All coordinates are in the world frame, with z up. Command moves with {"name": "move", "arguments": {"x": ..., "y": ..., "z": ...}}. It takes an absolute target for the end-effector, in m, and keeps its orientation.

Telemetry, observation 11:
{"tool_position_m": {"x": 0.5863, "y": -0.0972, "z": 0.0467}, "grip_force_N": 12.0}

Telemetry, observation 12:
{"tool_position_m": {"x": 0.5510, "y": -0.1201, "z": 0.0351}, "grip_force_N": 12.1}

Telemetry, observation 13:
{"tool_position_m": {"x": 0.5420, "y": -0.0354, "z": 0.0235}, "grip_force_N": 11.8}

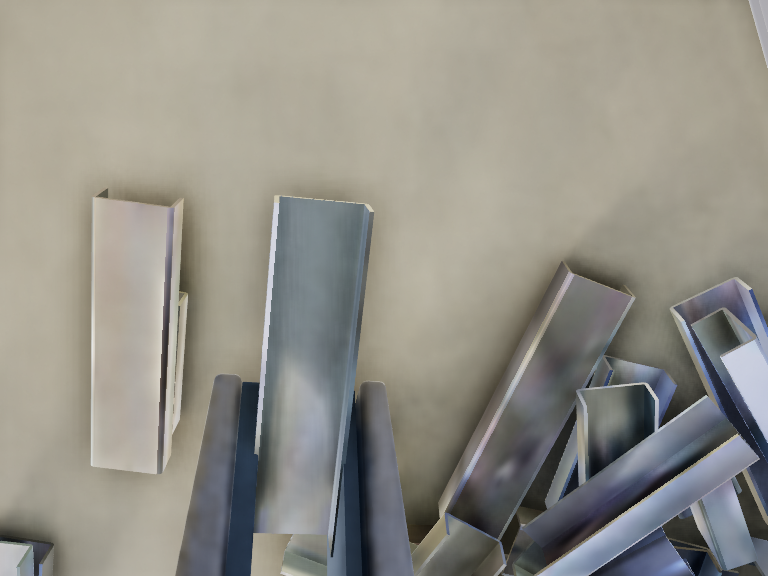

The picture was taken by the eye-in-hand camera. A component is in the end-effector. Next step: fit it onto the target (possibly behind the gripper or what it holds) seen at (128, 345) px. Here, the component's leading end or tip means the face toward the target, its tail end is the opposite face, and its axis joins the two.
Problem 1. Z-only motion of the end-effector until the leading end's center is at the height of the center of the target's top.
{"name": "move", "arguments": {"x": 0.5420, "y": -0.0354, "z": 0.0073}}
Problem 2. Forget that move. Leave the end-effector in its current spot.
{"name": "move", "arguments": {"x": 0.5420, "y": -0.0354, "z": 0.0235}}
